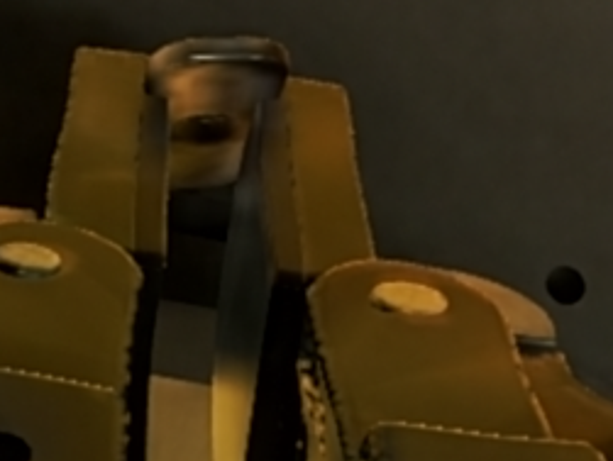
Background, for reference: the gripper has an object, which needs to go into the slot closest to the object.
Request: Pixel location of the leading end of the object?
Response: [183, 178]
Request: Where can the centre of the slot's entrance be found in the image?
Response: [205, 217]
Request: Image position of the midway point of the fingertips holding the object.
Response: [184, 199]
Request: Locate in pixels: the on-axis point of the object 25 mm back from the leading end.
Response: [225, 52]
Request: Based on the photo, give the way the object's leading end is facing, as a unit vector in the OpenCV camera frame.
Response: [-0.19, 0.45, 0.87]
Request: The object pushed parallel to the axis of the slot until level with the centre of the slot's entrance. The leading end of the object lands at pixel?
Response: [172, 207]
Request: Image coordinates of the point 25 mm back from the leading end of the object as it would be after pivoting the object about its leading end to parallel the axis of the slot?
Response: [228, 53]
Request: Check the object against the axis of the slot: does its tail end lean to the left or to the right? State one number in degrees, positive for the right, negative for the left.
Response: 0
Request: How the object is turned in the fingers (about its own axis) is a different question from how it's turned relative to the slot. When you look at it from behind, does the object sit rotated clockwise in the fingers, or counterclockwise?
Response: counterclockwise
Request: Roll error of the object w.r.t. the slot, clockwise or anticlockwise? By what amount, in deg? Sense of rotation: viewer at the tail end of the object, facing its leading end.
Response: anticlockwise, 13°
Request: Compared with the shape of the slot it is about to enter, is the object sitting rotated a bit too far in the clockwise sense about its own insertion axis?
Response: No
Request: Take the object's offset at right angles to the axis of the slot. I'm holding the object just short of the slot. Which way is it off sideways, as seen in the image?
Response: Left.
